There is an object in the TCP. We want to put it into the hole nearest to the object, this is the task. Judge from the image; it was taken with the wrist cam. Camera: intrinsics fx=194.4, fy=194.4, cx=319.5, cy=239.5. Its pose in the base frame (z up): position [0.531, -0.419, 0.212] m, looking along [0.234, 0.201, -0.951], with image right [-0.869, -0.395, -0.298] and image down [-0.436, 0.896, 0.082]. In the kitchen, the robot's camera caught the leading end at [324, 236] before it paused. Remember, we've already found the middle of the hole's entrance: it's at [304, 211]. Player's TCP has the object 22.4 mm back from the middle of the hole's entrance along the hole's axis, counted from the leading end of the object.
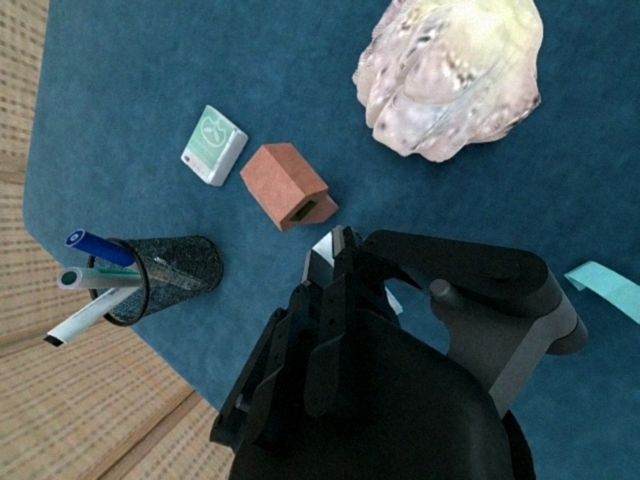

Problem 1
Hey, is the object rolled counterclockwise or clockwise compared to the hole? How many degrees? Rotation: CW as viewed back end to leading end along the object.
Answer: 6° counterclockwise
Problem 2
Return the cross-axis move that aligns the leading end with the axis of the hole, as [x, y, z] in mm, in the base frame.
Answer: [-0.9, -2.0, 8.5]
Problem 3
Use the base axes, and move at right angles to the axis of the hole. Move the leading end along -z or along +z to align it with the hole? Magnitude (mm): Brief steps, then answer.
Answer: Move right ≈ 0.0 mm, along [-0.40, -0.88, -0.25]
Move farther from the camera ≈ -8.8 mm, along [0.10, 0.23, -0.97]
z: 0.0 × -0.25 + -8.8 × -0.97 = 8.5 mm
=> 8.5 mm +z
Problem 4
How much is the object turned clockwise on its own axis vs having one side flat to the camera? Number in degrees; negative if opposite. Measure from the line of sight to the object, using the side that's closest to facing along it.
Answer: -20
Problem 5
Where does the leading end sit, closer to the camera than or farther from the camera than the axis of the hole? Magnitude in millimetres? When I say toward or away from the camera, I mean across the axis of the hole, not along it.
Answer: Unclear from this view: somewhere between 2.0 mm farther and 13.0 mm farther. A closer look or another angle would help.
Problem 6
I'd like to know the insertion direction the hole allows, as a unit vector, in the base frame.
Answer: [0.91, -0.42, 0.00]
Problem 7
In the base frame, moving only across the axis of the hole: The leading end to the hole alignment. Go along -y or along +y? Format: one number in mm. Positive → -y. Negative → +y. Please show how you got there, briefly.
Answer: Move right ≈ 0.0 mm, along [-0.40, -0.88, -0.25]
Move farther from the camera ≈ -8.8 mm, along [0.10, 0.23, -0.97]
y: 0.0 × -0.88 + -8.8 × 0.23 = -2.0 mm
=> +2.0
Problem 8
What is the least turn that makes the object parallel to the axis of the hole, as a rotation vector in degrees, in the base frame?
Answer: [0, 0, 0]
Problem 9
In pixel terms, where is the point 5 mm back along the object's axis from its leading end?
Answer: [328, 241]
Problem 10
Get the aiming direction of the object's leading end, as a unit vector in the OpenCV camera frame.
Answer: [-0.63, -0.77, 0.13]
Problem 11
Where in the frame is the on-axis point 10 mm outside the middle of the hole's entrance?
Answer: [312, 221]
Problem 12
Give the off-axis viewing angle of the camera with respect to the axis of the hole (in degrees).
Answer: 73
